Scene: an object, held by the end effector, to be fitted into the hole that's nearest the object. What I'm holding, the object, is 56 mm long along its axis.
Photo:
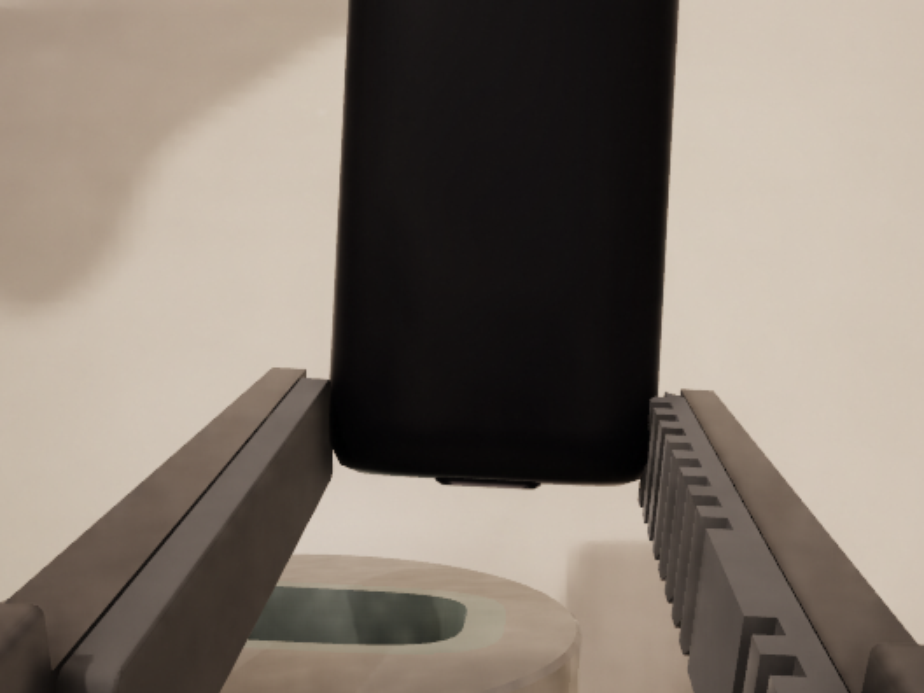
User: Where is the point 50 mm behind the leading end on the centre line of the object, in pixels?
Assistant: (513, 37)

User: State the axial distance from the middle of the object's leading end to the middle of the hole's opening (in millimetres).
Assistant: 15.6 mm

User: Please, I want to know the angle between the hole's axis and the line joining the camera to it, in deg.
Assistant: 75°

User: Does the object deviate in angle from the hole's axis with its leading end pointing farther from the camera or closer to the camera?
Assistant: closer

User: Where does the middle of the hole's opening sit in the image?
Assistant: (293, 611)

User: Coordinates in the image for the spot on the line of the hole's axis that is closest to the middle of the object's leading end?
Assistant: (298, 474)

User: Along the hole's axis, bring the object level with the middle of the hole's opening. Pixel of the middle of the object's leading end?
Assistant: (483, 620)

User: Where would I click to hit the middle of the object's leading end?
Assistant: (490, 483)

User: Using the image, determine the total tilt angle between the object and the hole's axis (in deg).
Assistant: 2°
